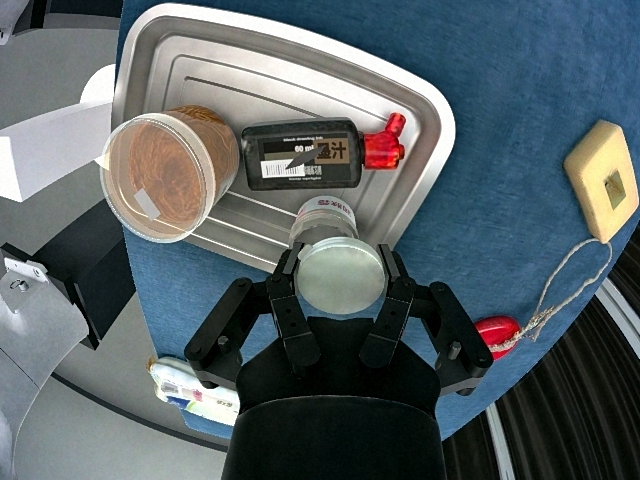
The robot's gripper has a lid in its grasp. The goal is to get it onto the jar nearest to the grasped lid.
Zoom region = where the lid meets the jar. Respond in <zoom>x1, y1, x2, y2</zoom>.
<zoom>250, 160, 430, 340</zoom>
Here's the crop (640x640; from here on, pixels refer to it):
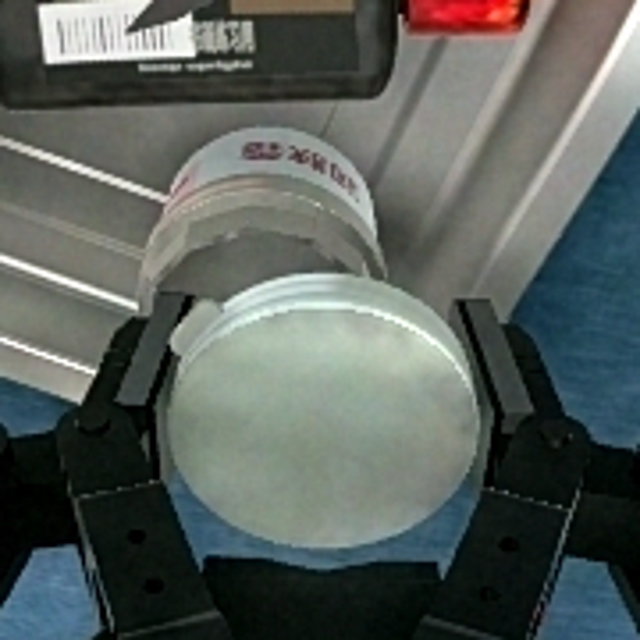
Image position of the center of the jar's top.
(258, 335)
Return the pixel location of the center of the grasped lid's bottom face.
(323, 401)
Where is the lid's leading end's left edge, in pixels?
(174, 392)
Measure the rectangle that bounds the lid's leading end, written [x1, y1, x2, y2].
[174, 271, 471, 511]
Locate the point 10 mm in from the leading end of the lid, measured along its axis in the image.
(323, 437)
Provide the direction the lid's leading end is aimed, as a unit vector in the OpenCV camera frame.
[0.07, -0.50, 0.86]
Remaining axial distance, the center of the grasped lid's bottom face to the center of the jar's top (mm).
17.9 mm
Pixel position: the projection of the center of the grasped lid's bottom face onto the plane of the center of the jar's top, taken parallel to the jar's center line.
(324, 343)
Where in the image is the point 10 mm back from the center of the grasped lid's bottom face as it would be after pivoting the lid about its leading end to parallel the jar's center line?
(323, 438)
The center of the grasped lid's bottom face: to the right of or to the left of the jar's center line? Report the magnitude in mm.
Right, 12.5 mm
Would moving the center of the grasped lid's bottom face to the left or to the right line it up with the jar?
Left
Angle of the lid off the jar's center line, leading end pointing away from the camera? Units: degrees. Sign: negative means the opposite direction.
1.2
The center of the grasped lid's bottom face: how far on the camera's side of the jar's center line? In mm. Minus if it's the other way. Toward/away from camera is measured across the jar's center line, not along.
-1.1
